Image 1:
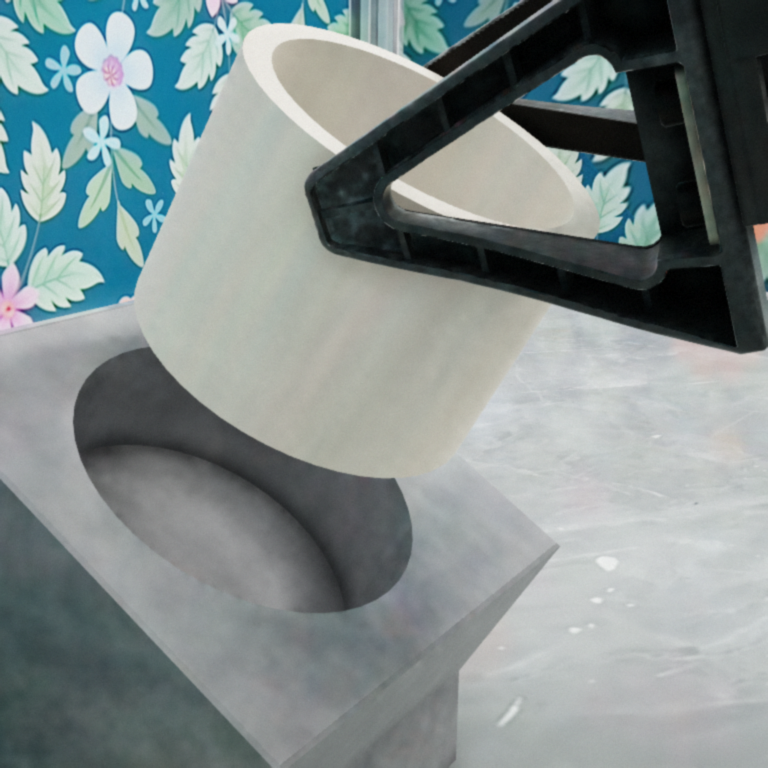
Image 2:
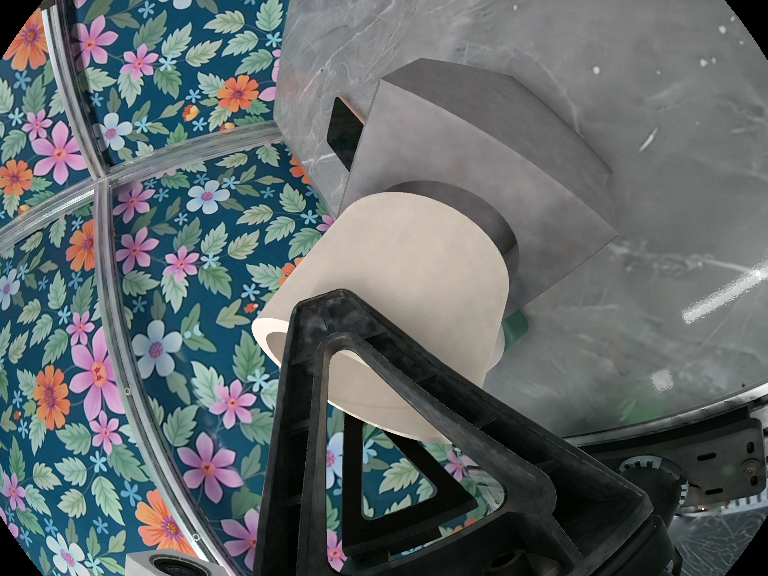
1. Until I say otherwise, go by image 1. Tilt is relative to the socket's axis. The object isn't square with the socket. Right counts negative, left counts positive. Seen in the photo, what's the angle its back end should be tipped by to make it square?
-2°
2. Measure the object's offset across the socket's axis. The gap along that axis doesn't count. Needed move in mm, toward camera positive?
11.2 mm
